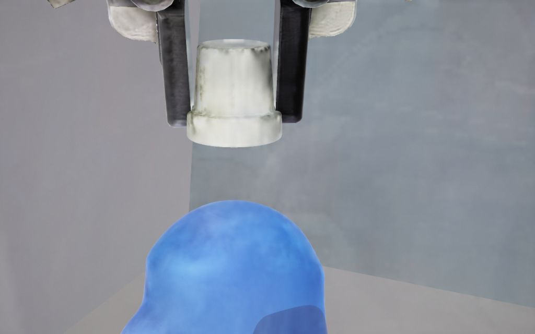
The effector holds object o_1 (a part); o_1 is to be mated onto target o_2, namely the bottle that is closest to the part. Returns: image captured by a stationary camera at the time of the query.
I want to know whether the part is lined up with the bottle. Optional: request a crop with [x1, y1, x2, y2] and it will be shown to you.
[110, 20, 360, 270]
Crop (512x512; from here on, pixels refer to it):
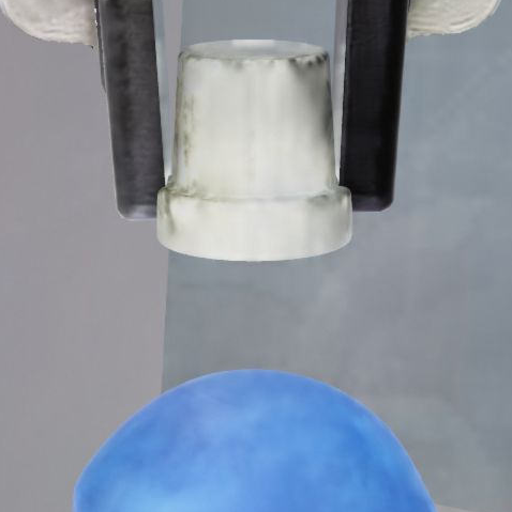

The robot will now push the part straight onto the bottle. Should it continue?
No. Tilt the part's rear end 3° right, pivoting on its lower end. Shift the part 7 mm to the far side. Then push it straight on.

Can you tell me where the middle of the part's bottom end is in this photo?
[254, 238]

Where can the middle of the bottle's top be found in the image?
[252, 379]

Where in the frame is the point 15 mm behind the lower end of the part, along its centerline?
[254, 125]

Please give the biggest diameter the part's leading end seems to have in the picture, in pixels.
194

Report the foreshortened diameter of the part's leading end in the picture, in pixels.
45

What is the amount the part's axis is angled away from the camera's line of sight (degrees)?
77

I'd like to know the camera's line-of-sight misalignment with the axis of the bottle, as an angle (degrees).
72

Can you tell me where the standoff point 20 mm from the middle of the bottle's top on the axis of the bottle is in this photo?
[260, 238]

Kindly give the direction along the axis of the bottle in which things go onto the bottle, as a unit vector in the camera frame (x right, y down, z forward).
[-0.07, 0.96, 0.28]

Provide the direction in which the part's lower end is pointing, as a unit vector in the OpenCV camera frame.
[-0.01, 0.96, 0.26]

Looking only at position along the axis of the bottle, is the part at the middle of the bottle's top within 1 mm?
no

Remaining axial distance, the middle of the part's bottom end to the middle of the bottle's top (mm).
22 mm

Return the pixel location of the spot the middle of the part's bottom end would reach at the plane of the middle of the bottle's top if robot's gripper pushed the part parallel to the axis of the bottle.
[245, 395]

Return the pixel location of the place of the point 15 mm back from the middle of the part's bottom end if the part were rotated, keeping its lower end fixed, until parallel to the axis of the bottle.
[261, 126]
